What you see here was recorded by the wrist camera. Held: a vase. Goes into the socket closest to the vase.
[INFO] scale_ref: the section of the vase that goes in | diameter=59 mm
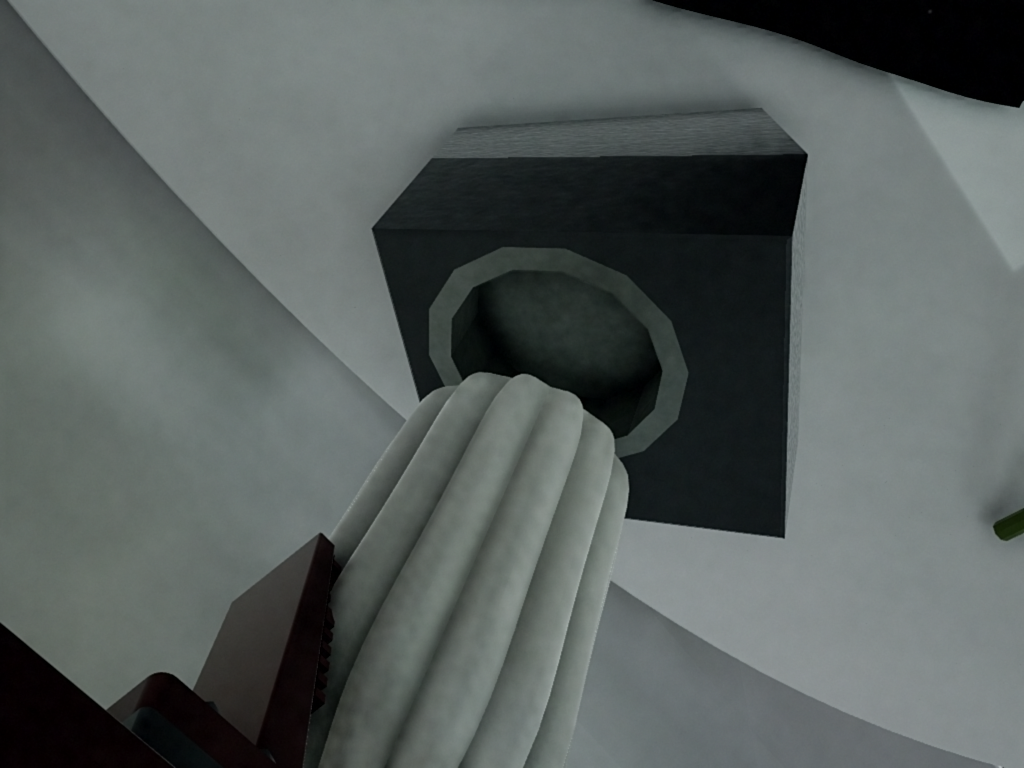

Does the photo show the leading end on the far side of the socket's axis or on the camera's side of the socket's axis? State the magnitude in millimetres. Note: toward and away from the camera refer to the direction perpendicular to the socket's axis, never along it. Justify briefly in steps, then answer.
Leading end at (523, 447), socket at (552, 363)
Gap along the axis ≈ 28.4 mm
Pushed straight in, it lands at (555, 378)
Its miss has a component of 12.6 px away from the camera
Scale that way ≈ 2.77 px/mm
Offset = 12.6 / 2.77 = 4.5 mm
=> far side, 4.5 mm
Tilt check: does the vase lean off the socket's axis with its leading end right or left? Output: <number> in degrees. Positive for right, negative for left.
-1
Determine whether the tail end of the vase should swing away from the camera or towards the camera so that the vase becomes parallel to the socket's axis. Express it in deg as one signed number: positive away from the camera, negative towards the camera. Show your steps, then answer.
If it were straight, the vase would be seen about 47° from end-on
It's seen about 42° from end-on
Its tail end leans 47 - 42 = 5° towards the camera, so its leading end points away from the camera
=> 5
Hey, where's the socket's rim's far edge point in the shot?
(520, 434)
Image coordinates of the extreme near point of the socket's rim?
(590, 280)
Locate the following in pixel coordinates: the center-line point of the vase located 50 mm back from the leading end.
(459, 594)
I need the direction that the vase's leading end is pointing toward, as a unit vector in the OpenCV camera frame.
[0.28, -0.56, 0.78]
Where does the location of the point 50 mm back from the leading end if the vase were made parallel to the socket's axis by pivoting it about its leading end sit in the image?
(452, 604)
